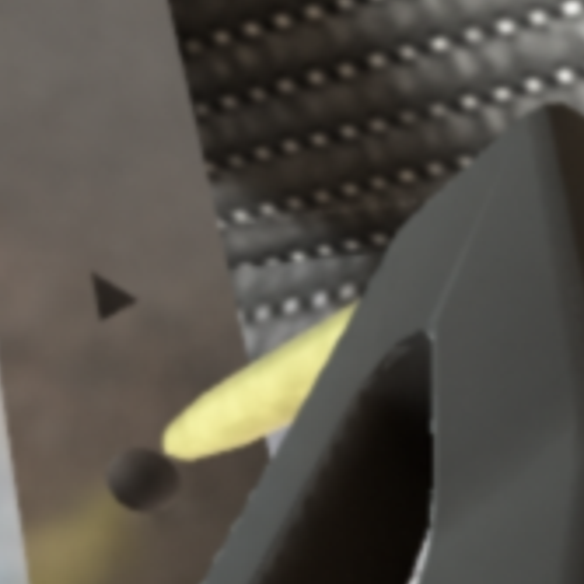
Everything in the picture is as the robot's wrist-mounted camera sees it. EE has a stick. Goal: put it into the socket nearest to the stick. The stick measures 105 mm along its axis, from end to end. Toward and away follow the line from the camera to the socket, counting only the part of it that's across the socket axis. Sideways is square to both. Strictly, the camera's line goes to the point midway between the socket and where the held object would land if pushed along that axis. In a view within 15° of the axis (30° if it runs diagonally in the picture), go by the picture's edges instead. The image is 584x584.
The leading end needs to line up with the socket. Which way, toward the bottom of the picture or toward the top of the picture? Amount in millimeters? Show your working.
Leading end at (171, 447), socket at (143, 480)
Gap along the axis ≈ 4.8 mm
Pushed straight in, it lands at (143, 472)
Its miss has a component of 6.2 px toward the top of the picture
Scale that way ≈ 12.04 px/mm
Offset = 6.2 / 12.04 = 0.5 mm
Answer: down, 0.5 mm
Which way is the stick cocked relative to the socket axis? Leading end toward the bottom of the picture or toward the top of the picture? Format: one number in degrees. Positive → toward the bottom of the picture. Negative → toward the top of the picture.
-6
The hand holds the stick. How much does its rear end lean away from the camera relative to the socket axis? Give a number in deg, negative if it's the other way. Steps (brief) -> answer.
Leading end at (171, 447)
20 mm back along its center line: (287, 384)
If it were straight, that would be at (305, 331)
The difference has a component of 42.5 px nearer to the camera
At about 9.88 px/mm, that's 42.5 / 9.88 = 4.3 mm
Its rear end leans asin(4.3 / 20) = 12° that way, so its leading end points further from the camera
Answer: -12
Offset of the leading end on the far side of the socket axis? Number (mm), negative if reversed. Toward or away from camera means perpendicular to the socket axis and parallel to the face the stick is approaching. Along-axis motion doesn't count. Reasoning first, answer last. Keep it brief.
Leading end at (171, 447), socket at (143, 480)
Gap along the axis ≈ 4.8 mm
Pushed straight in, it lands at (143, 472)
Its miss has a component of 4.8 px further from the camera
Scale that way ≈ 9.64 px/mm
Offset = 4.8 / 9.64 = 0.5 mm
Answer: 0.5
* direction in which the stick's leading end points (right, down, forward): [-0.50, 0.31, 0.81]
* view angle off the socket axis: 38 deg
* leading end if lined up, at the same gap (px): (171, 455)
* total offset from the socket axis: 0.7 mm
